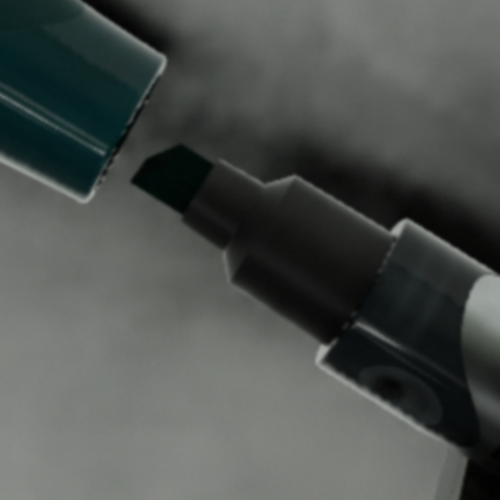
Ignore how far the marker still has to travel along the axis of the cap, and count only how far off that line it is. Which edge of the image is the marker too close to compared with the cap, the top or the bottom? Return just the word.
bottom
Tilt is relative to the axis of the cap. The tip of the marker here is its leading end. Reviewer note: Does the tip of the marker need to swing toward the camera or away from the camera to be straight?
The tip needs to swing 3.3° toward the camera.
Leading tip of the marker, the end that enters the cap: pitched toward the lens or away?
Away
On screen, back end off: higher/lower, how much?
Lower, 2.8°
